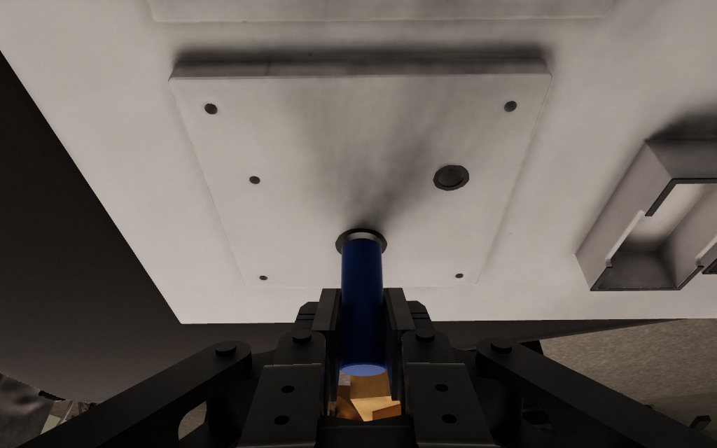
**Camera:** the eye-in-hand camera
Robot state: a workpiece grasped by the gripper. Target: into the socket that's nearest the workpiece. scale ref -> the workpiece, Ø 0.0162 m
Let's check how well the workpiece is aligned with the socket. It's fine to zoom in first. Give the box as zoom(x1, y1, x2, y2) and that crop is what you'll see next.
zoom(250, 140, 480, 370)
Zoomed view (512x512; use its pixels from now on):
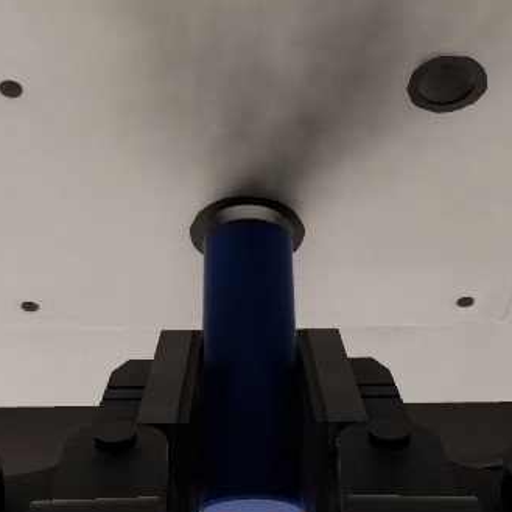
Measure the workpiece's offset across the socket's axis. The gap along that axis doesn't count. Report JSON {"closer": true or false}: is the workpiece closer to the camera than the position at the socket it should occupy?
{"closer": true}
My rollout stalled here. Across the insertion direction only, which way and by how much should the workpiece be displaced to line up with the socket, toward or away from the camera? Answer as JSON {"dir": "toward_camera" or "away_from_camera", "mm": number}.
{"dir": "away_from_camera", "mm": 3.1}
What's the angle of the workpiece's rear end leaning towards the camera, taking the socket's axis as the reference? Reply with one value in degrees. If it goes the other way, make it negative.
-8
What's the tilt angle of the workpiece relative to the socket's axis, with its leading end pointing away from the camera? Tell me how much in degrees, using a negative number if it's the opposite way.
-8
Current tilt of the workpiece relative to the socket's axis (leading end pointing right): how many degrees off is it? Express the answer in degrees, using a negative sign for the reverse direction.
0
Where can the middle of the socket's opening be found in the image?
(247, 234)
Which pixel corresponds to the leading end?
(247, 239)
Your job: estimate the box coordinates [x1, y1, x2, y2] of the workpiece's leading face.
[203, 216, 291, 261]
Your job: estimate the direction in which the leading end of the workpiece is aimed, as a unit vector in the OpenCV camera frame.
[-0.01, -0.83, 0.55]
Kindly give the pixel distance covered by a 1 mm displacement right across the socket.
5.3
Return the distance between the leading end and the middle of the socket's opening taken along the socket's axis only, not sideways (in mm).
3.7 mm
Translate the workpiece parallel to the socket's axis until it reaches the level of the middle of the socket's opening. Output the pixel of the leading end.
(247, 223)
